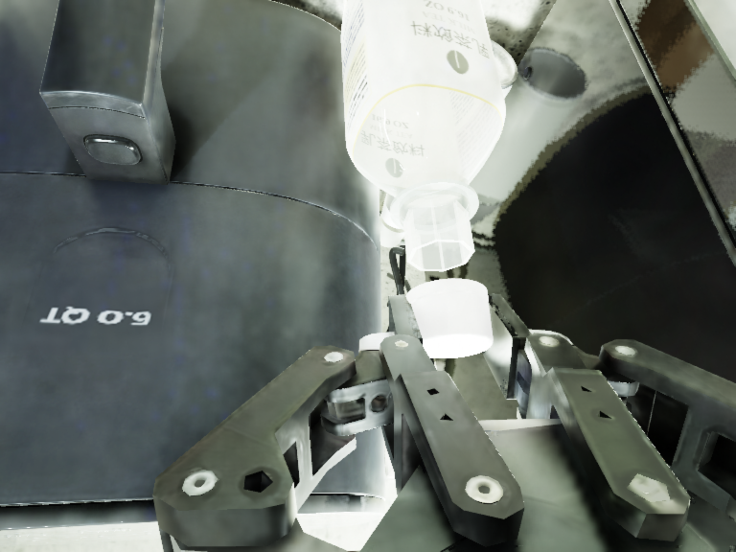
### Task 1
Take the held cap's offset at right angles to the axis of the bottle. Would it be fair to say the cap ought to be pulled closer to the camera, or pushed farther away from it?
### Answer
pulled

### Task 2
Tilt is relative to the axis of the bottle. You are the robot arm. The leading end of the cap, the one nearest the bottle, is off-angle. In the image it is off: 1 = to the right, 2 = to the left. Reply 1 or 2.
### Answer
1

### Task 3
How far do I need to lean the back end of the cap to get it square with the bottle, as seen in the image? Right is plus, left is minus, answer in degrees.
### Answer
2°

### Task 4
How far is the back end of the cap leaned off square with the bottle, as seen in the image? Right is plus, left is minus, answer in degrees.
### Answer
-2°
